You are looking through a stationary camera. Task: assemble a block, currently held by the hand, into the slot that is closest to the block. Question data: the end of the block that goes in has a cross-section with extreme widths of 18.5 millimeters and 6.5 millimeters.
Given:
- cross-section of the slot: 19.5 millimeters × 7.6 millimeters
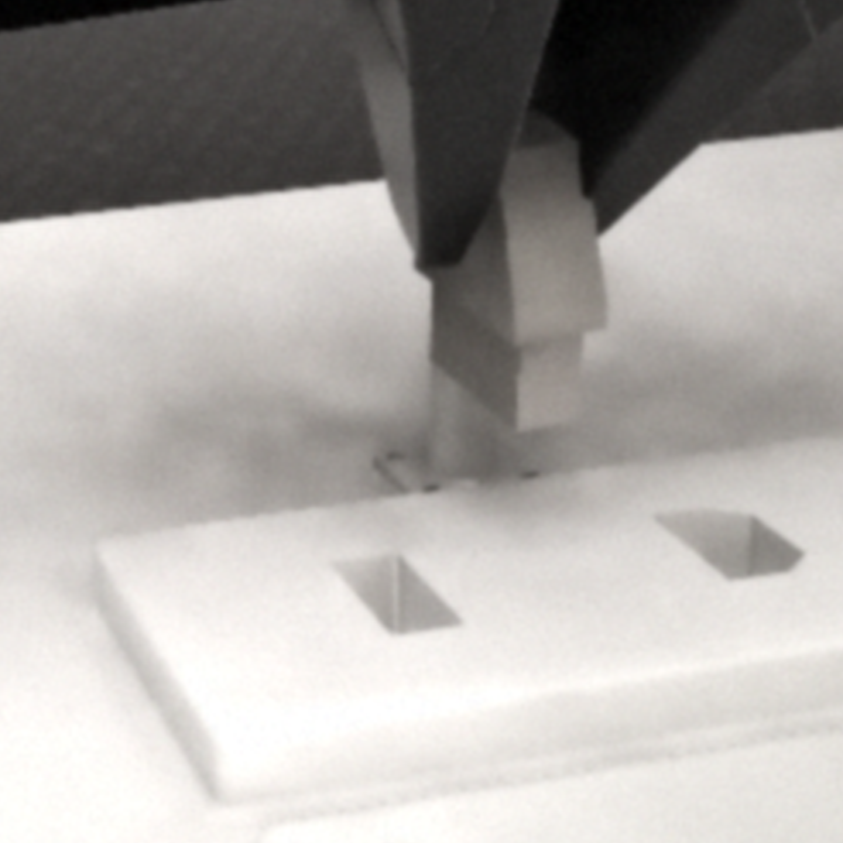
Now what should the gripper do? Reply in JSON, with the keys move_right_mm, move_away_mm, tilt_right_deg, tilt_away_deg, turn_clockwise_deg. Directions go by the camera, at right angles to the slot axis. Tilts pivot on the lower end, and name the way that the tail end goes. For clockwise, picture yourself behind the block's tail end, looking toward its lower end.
{"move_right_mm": -10.2, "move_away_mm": -4.3, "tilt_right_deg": -2, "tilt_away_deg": 5, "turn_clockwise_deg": 6}
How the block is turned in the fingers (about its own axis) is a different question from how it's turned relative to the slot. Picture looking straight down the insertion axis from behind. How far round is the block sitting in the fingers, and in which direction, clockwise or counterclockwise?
7° counterclockwise
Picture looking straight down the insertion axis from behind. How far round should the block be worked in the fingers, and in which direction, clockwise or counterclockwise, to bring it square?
7° clockwise
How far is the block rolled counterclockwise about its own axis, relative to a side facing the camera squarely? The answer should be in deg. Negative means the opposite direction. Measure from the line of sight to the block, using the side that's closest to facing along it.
29
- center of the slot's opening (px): [394, 590]
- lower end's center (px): [501, 388]
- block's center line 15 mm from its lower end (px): [509, 242]
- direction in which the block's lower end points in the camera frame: [0.03, 0.85, 0.53]
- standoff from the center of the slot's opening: 19.6 mm
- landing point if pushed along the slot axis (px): [497, 573]
